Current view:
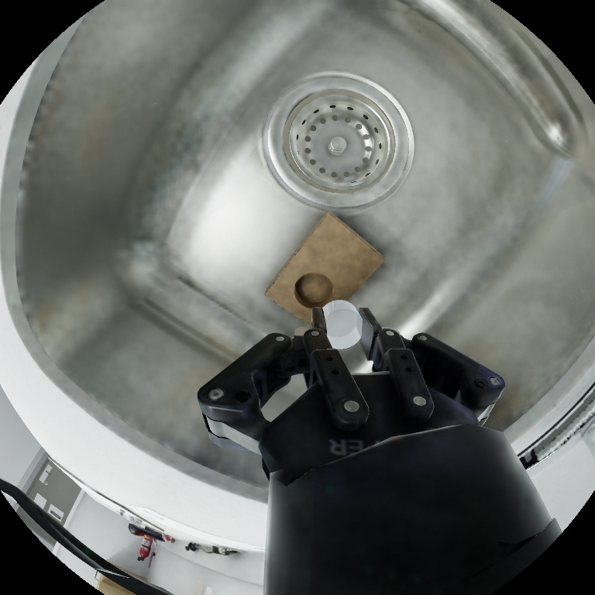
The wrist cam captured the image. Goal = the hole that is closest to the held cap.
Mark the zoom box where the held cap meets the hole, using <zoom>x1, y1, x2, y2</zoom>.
<zoom>260, 230, 410, 380</zoom>
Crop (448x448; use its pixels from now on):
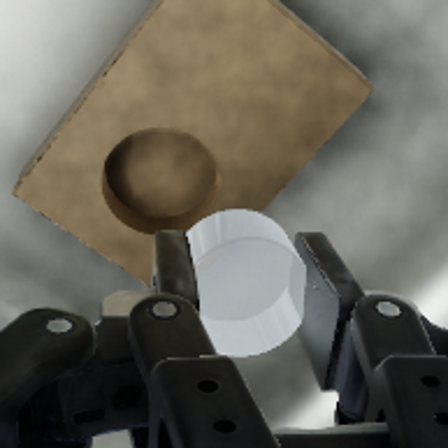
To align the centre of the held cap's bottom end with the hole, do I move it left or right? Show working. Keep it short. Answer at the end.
Leading end at x=234, y=267, hole at x=160, y=183
Gap along the axis ≈ 21.9 mm
Pushed straight in, it lands at x=227, y=224
Its miss has a component of 63.6 px right
Scale that way ≈ 3.79 px/mm
Offset = 63.6 / 3.79 = 16.8 mm
Final answer: Left
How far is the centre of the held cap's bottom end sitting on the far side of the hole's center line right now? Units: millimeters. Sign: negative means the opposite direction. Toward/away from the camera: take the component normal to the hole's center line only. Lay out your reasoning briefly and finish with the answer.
Leading end at x=234, y=267, hole at x=160, y=183
Gap along the axis ≈ 21.9 mm
Pushed straight in, it lands at x=227, y=224
Its miss has a component of 46.7 px away from the camera
Scale that way ≈ 3.4 px/mm
Offset = 46.7 / 3.4 = 13.7 mm
Final answer: 13.7
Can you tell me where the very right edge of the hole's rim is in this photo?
x=219, y=178
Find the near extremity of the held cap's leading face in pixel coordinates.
x=230, y=209
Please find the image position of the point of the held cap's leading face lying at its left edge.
x=173, y=274
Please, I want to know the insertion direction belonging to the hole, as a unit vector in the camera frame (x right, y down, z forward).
[0.07, -0.44, 0.90]
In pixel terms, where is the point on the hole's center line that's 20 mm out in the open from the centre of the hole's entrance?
x=159, y=218
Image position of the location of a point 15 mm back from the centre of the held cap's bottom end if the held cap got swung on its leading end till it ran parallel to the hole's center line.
x=239, y=302
